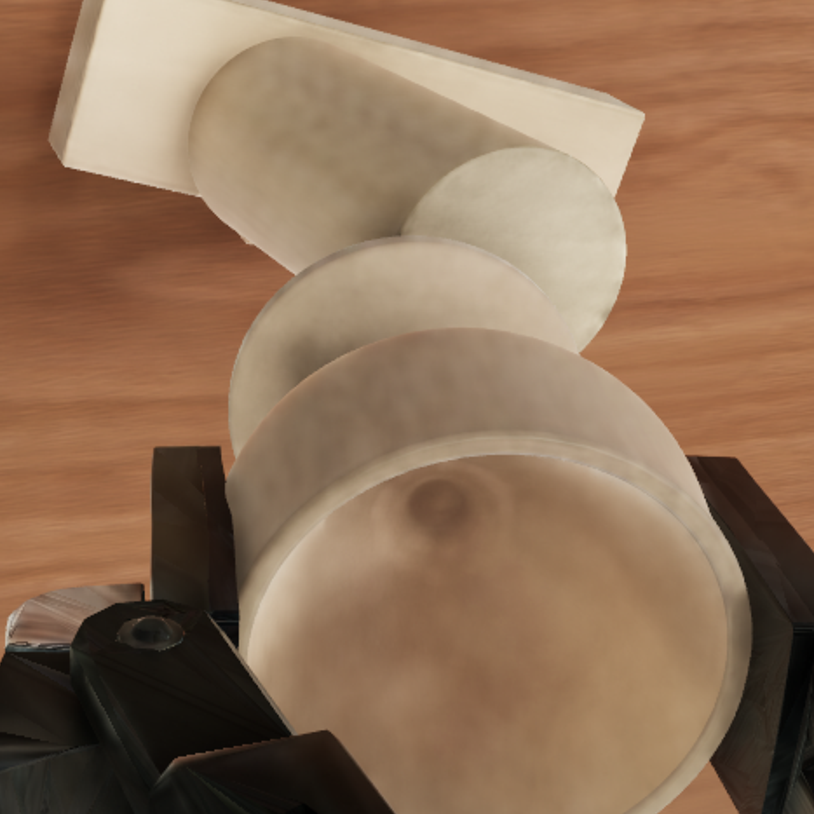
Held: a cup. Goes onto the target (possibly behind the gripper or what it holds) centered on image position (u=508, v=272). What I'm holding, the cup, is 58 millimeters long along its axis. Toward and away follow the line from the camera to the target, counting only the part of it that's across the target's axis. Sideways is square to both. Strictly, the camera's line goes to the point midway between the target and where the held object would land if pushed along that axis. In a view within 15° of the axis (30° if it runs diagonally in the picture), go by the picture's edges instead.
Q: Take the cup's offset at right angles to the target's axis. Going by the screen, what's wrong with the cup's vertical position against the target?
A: It's low

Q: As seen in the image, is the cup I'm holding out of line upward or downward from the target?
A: downward

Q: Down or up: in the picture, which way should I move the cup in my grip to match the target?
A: up

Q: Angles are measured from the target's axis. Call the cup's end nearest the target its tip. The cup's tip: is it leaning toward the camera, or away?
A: away

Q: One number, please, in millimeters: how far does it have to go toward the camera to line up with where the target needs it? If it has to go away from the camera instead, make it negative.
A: -3 mm

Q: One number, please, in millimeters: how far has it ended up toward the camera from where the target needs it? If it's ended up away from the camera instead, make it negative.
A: +3 mm

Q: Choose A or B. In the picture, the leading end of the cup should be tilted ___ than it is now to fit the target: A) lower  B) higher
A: A

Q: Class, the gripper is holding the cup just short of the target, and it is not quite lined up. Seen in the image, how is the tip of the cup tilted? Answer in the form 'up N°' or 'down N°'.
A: up 9°
